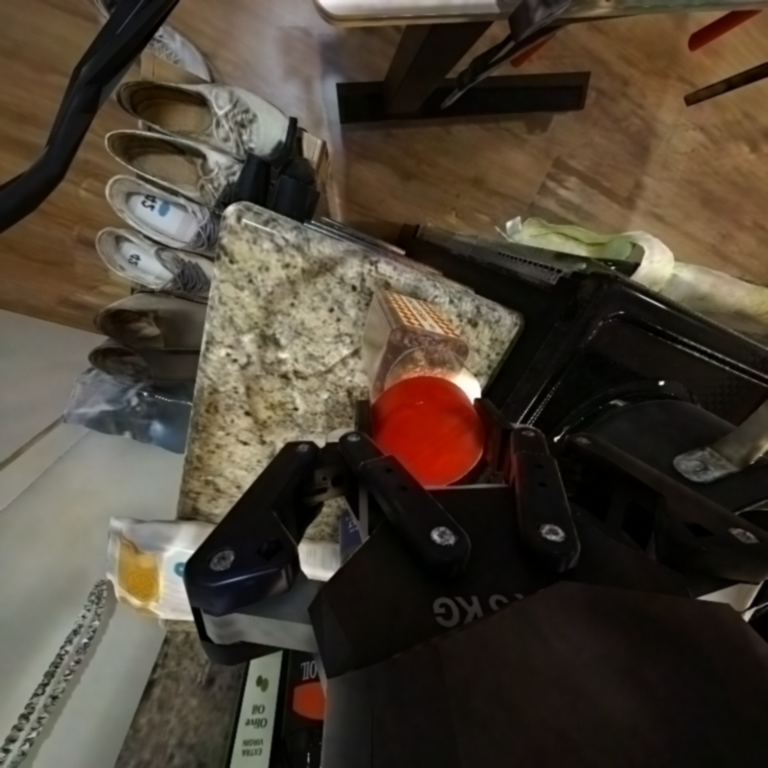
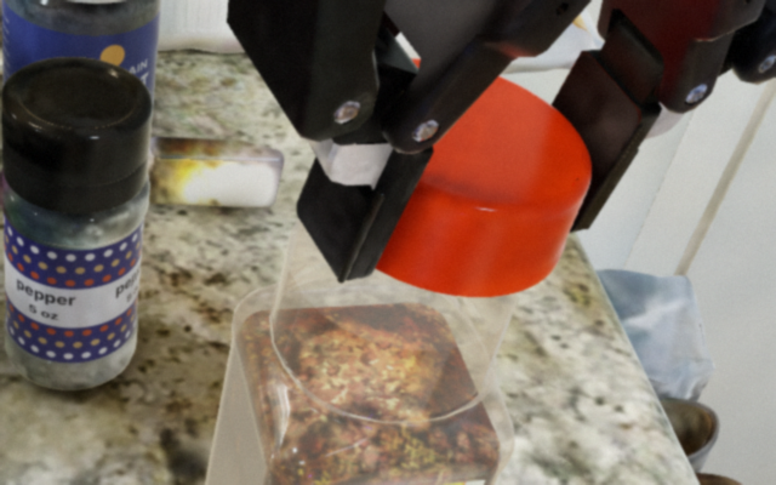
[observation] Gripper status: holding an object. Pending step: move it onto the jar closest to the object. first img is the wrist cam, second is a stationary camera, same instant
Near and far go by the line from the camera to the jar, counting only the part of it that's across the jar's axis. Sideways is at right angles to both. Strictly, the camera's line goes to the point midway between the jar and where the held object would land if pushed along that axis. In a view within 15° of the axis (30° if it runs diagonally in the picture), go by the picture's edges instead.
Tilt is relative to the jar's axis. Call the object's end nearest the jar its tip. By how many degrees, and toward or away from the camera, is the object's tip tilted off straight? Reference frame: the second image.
2 degrees, toward the camera.
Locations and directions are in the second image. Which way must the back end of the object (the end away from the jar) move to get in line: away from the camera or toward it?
Toward it
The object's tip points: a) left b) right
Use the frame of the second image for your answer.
a
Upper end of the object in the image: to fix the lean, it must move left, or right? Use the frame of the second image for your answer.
left
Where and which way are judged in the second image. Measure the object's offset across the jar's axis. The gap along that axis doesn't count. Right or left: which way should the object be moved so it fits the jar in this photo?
left
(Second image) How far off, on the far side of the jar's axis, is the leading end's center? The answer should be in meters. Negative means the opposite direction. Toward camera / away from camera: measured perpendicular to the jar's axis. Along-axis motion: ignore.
+0.0116
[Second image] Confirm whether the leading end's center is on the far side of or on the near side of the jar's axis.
far side
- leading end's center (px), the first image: (420, 423)
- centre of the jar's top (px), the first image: (436, 404)
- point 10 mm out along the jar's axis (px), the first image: (441, 414)
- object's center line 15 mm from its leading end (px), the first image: (425, 440)
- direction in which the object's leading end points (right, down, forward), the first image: [-0.08, -0.47, 0.88]
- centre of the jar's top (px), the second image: (403, 264)
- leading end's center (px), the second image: (437, 208)
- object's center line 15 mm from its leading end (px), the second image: (457, 153)
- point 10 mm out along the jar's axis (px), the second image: (413, 229)
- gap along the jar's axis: 0.0082 m
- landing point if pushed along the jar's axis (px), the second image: (429, 236)
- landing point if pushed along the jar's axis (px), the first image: (417, 414)
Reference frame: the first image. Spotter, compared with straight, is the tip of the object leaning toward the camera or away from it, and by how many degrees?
Away from the camera, 2°
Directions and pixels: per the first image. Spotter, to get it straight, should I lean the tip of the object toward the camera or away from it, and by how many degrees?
Toward the camera, 2°
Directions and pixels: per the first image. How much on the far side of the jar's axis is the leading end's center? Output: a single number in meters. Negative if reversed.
+0.0008
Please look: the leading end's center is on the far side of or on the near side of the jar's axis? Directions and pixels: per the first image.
far side
